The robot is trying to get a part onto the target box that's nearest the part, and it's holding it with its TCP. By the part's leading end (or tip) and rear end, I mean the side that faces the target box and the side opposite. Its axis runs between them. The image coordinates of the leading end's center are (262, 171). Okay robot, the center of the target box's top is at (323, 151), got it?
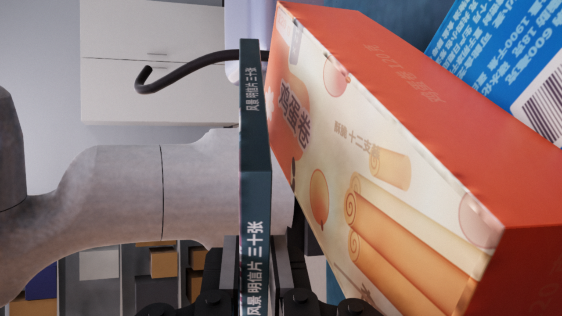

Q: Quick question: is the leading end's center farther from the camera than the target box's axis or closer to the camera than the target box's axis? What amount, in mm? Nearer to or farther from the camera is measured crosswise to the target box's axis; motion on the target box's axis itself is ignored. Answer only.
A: Farther, 30 mm
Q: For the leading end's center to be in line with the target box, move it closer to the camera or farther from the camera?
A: Closer
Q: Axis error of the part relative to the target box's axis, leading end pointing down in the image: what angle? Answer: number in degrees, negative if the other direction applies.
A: 0
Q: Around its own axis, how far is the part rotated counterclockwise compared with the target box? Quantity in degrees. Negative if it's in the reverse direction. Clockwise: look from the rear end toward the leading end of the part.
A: 0
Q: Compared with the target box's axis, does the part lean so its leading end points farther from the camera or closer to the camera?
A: Closer
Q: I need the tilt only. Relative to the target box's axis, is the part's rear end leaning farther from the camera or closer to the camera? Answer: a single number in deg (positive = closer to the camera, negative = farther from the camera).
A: -14
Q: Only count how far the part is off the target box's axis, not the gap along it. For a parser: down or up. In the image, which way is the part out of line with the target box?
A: down
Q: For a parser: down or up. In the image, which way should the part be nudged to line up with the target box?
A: up
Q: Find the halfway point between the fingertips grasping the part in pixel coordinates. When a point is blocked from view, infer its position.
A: (254, 262)
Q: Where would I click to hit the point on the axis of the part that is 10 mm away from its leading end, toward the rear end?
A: (243, 171)
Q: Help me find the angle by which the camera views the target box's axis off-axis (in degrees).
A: 67°
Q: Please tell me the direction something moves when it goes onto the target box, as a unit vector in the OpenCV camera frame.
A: [0.95, -0.01, 0.31]
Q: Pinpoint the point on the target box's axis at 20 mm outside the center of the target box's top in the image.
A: (284, 151)
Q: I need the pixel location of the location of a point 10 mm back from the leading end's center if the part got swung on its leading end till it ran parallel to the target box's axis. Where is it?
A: (243, 172)
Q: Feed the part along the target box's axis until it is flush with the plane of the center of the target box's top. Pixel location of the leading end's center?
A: (302, 171)
